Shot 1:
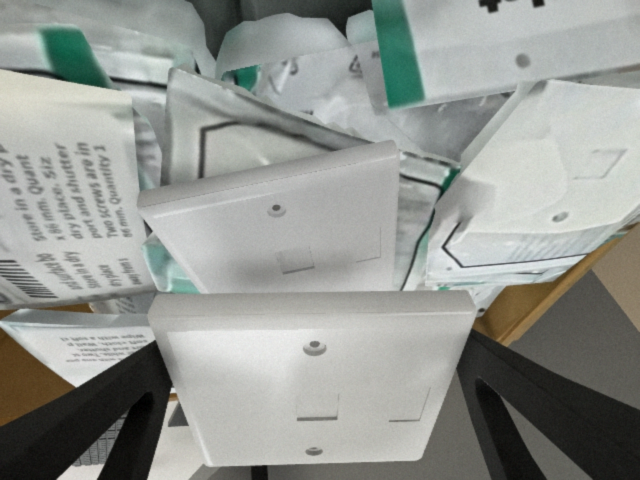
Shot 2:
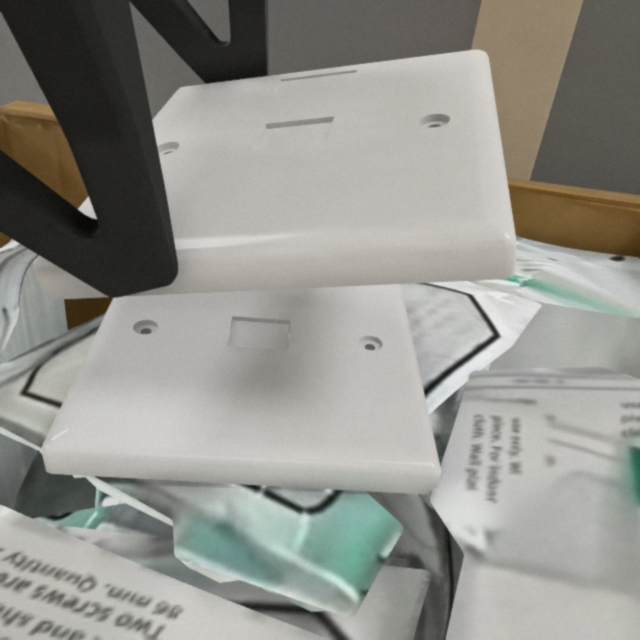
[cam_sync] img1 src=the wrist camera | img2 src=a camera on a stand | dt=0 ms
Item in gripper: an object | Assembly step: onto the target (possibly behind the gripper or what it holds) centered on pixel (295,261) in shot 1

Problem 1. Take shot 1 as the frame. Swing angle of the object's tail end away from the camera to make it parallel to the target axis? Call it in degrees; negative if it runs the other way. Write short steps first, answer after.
Leading end at (313, 383)
10 mm back along its center line: (314, 410)
If it were straight, that would be at (318, 413)
The difference has a component of 2.1 px towards the camera
At about 0.82 px/mm, that's 2.1 / 0.82 = 2.6 mm
Its tail end leans asin(2.6 / 10) = 15° that way, so its leading end points away from the camera
Answer: 15

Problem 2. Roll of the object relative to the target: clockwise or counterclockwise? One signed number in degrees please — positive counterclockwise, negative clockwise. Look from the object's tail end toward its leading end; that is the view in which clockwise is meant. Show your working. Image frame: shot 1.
Across its leading end, its midline runs from (185, 386) to (438, 380)
Matched to the target, that would run from (191, 398) to (441, 367)
So it's rolled about 10° clockwise
Answer: -10

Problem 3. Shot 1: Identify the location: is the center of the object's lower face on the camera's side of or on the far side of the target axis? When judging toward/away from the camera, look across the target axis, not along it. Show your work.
Shot 1: leading end at (313, 383), target at (295, 261)
Shot 2: leading end at (300, 171), target at (259, 331)
Let g be the gap along the axis, d the offset away from shot 1's camera, and s the offset to the right in shot 1
s ≈ 0.1 mm
In shot 1 it looks 43.1 mm out along the axis: 0.81 g + 0.59 d = 43.1
In shot 2 it looks 8.1 mm across the axis (right is positive): 0.99 d + 0.14 s = 8.1
Solving: g = 47.3 mm, d = 8.2 mm
Answer: far side

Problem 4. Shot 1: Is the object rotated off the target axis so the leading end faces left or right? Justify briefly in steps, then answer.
Leading end at (313, 383)
10 mm back along its center line: (314, 410)
If it were straight, that would be at (318, 413)
The difference has a component of 3.5 px left
At about 3.03 px/mm, that's 3.5 / 3.03 = 1.2 mm
Its tail end leans asin(1.2 / 10) = 7° that way, so its leading end points right
Answer: right
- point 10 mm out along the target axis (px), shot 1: (298, 281)
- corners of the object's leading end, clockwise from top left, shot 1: (153, 294), (470, 289), (417, 440), (207, 446)
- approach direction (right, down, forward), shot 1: [-0.16, -0.76, 0.62]
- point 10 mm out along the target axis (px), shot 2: (260, 301)
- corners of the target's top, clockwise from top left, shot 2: (137, 247), (394, 265), (438, 455), (45, 434)
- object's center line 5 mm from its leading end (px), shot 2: (296, 151)
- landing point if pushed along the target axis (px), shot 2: (288, 335)
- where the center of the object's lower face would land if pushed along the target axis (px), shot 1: (296, 272)

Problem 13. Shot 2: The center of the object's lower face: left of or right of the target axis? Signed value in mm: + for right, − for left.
8.2

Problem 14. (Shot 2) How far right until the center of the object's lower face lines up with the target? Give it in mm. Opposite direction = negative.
-8.2

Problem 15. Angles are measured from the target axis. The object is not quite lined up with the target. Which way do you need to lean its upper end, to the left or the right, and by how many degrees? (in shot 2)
To the right, 15°

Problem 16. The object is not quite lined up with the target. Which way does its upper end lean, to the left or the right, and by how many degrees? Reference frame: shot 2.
To the left, 15°
